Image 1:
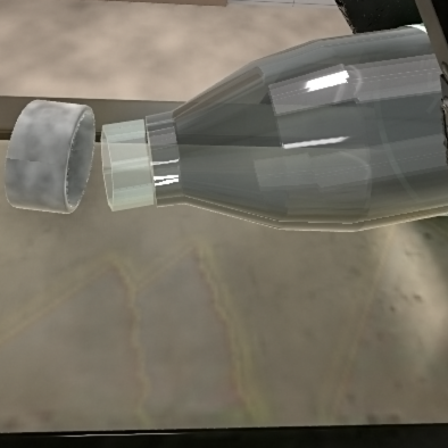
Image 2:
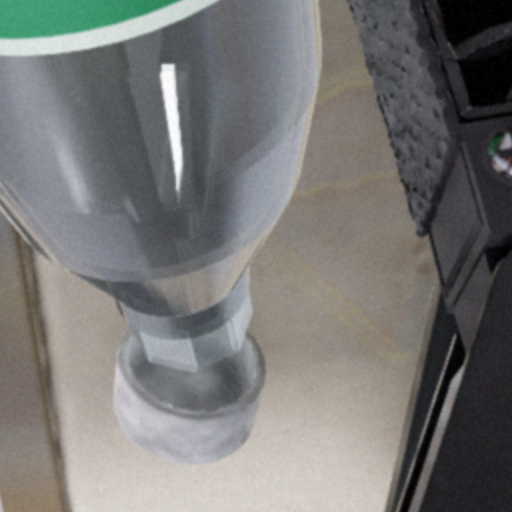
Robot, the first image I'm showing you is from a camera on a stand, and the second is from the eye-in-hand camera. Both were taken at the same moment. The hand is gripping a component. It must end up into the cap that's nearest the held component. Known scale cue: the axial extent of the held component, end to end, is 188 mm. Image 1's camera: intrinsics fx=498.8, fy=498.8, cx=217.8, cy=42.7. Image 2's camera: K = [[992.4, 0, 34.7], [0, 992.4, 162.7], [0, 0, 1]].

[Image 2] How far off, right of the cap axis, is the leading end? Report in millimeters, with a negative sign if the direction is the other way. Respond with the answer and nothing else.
-1.4
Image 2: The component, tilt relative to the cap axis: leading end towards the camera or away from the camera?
Away
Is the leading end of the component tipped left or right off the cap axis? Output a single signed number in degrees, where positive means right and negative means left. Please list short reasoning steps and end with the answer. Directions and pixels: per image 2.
Leading end at [190, 319]
50 mm back along its center line: [143, 139]
If it were straight, that would be at [223, 113]
The difference has a component of 73.0 px left
At about 6.32 px/mm, that's 73.0 / 6.32 = 11.6 mm
Its tail end leans asin(11.6 / 50) = 13° that way, so its leading end points right
Answer: 13
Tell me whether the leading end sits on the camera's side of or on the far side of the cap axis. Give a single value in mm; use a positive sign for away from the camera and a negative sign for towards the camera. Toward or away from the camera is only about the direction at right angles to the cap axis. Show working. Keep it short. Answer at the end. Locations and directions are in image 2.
Image 2: leading end at [190, 319], cap at [191, 357]
Image 1: leading end at [107, 167], cap at [81, 158]
Let g be the gap along the axis, d the offset away from image 2's camera, and s the offset to the right in image 2
s ≈ -1.4 mm
In image 2 it looks 7.1 mm out along the axis: 0.64 g + 0.77 d = 7.1
In image 1 it looks 7.5 mm out along the axis: 0.97 g + 0.16 d - 0.18 s = 7.5
Solving: g = 6.9 mm, d = 3.5 mm
Answer: 3.5
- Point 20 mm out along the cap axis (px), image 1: [153, 166]
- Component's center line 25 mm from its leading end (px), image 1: [196, 153]
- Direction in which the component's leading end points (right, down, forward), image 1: [-0.98, 0.13, -0.14]
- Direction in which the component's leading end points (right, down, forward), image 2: [0.25, 0.68, 0.69]
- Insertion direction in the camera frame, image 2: [-0.01, 0.77, 0.64]
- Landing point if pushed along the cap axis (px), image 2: [186, 342]
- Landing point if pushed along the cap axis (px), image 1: [83, 165]
